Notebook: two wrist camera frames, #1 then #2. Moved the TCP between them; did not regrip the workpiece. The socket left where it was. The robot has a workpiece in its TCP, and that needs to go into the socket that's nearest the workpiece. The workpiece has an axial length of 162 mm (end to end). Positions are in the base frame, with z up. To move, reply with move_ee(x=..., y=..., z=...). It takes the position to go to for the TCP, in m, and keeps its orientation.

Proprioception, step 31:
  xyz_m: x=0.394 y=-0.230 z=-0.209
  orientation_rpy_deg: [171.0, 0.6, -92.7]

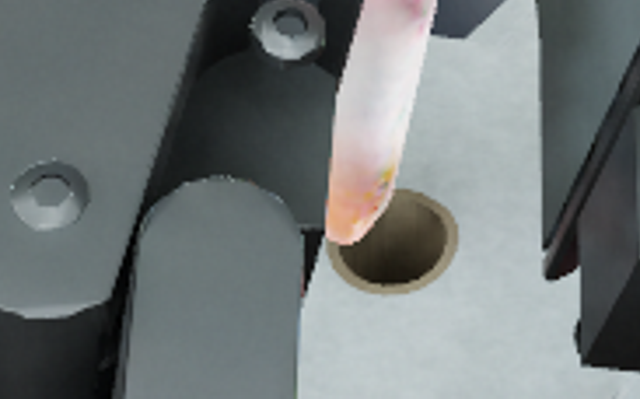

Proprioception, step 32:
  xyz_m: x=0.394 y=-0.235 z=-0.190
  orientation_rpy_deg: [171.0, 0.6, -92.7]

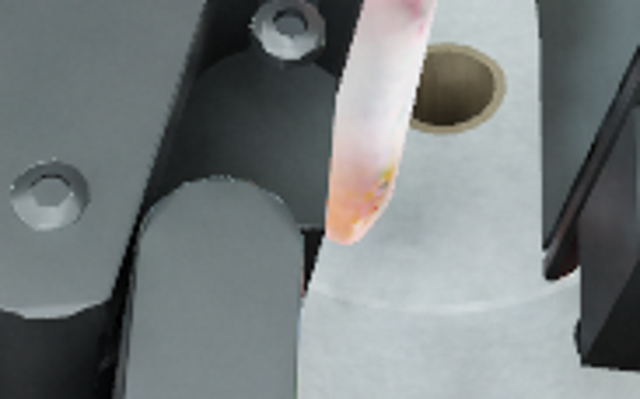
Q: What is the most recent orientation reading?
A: [171.0, 0.6, -92.7]
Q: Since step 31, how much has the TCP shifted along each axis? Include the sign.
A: x=0.000 y=-0.005 z=0.019
